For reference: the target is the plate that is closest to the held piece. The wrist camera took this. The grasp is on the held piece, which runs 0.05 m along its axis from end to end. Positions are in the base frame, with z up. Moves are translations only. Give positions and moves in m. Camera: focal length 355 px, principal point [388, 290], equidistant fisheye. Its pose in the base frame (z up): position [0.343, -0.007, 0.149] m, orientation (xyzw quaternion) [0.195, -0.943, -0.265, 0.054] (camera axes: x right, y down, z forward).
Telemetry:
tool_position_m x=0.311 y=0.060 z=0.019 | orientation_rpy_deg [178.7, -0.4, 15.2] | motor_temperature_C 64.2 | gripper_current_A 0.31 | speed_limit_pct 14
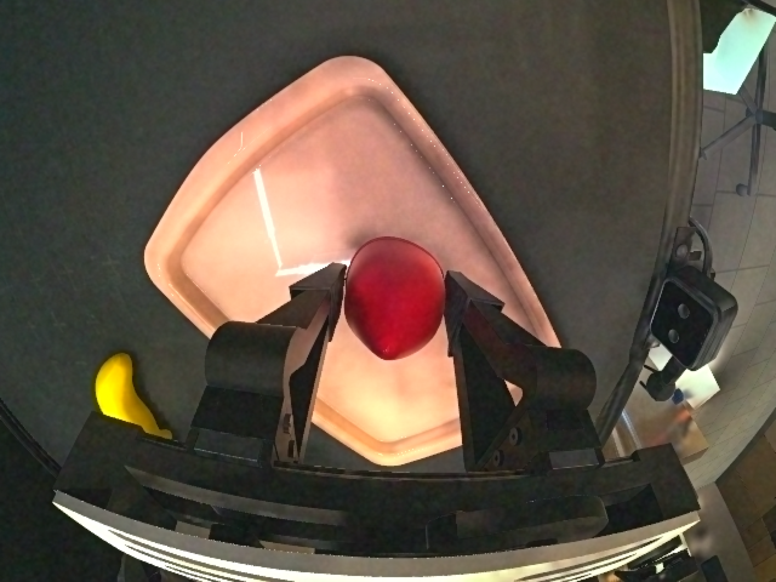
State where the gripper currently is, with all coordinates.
x=0.311 y=0.060 z=0.019
